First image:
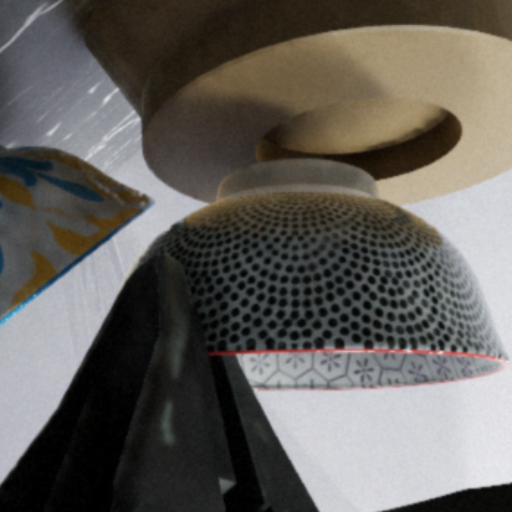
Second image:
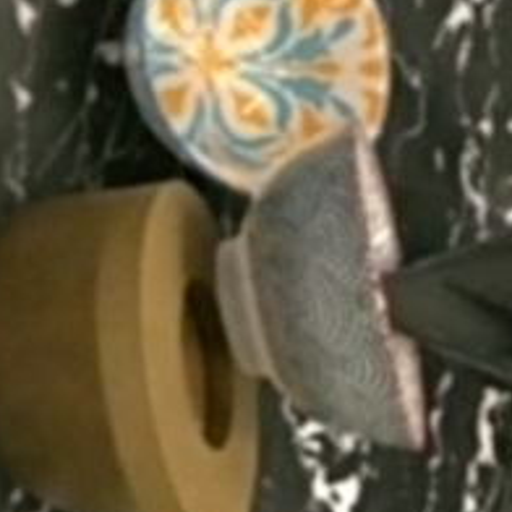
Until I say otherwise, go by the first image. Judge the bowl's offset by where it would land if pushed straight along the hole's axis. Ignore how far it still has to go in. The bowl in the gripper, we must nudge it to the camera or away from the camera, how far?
To the camera, 3.0 mm.

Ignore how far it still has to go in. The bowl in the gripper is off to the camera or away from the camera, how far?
Away from the camera, 3.0 mm.

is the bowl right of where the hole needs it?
no

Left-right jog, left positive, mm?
-20.3 mm

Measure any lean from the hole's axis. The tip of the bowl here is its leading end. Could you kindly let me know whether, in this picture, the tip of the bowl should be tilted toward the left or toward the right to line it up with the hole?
The tip should be tilted toward the left.

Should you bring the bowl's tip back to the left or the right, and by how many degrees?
The left, 4°

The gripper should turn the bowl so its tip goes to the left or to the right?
So the tip goes to the left.
